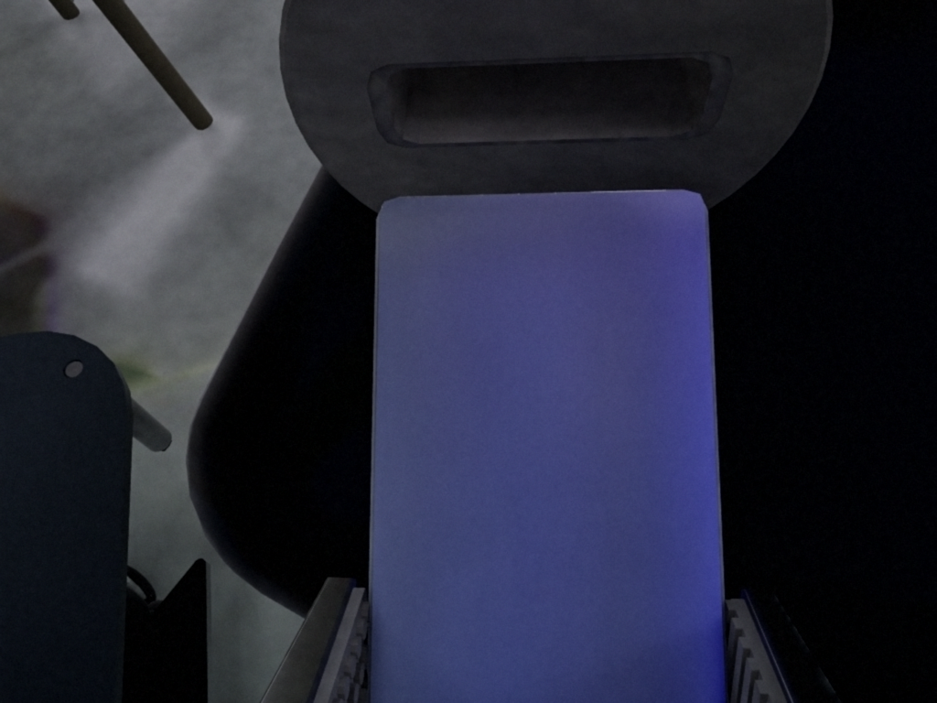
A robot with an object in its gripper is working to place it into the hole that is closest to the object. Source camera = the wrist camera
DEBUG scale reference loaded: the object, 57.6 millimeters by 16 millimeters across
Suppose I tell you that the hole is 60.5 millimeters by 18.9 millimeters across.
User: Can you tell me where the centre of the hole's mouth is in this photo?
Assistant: (545, 103)
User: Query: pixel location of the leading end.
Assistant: (538, 200)
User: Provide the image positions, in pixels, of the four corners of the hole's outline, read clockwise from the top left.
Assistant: (381, 69), (718, 56), (696, 135), (397, 144)
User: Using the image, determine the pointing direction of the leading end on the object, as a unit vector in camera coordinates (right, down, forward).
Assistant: [0.00, -0.99, 0.13]
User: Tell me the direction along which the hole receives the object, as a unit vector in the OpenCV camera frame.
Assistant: [0.03, -0.88, 0.48]
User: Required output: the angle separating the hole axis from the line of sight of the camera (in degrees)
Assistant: 43
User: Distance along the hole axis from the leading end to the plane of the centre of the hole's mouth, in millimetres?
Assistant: 22 mm
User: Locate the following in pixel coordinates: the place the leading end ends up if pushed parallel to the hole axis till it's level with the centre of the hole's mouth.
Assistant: (537, 113)
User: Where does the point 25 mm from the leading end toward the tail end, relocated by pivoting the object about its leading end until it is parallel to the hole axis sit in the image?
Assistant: (540, 319)
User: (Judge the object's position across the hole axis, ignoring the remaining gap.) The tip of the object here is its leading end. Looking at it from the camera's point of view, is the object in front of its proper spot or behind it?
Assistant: behind
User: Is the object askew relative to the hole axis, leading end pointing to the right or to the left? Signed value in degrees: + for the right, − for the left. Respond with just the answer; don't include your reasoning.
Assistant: 1
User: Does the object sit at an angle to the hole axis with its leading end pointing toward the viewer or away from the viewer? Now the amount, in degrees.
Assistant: 21° toward
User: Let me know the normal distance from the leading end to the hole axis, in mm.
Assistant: 3
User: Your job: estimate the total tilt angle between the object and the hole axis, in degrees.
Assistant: 21
